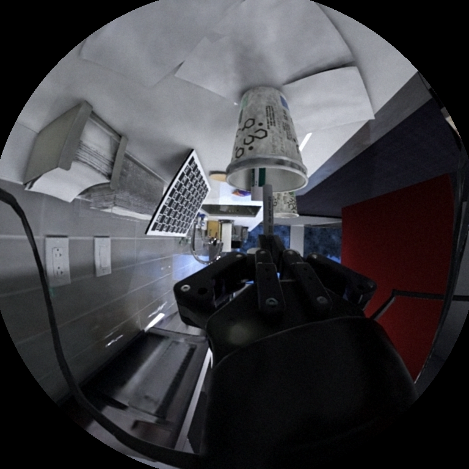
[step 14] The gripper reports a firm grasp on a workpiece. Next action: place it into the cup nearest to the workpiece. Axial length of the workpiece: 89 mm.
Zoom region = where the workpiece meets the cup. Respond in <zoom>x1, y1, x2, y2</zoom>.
<zoom>190, 100, 340, 250</zoom>
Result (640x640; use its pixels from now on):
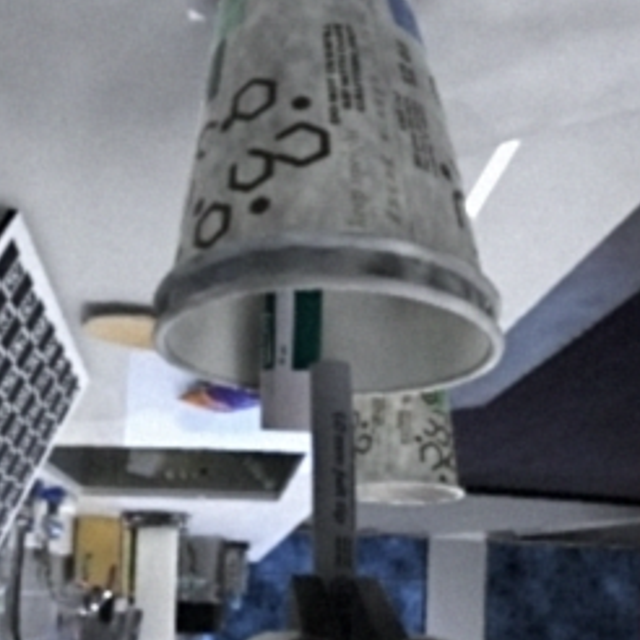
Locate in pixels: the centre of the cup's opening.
[327, 353]
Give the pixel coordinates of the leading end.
[330, 369]
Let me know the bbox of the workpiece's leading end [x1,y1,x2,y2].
[308, 359, 351, 378]
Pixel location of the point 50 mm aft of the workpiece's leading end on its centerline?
[333, 562]
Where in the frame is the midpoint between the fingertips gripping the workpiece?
[330, 615]
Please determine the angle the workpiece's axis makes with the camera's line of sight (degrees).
64°
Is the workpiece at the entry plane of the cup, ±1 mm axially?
no
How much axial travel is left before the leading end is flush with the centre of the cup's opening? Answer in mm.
4 mm
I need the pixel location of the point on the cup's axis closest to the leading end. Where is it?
[328, 368]
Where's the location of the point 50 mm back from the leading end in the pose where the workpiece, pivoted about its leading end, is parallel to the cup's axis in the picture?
[327, 566]
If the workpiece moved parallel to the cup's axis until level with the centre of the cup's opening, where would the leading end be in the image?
[330, 353]
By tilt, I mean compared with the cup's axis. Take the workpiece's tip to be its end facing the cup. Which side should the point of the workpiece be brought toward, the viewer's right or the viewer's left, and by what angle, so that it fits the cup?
The viewer's right, 2°
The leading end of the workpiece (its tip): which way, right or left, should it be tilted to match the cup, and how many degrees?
Right, 2°
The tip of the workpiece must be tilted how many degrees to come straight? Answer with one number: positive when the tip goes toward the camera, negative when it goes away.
+9°
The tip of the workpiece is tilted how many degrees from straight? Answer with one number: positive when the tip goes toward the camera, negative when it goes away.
-9°
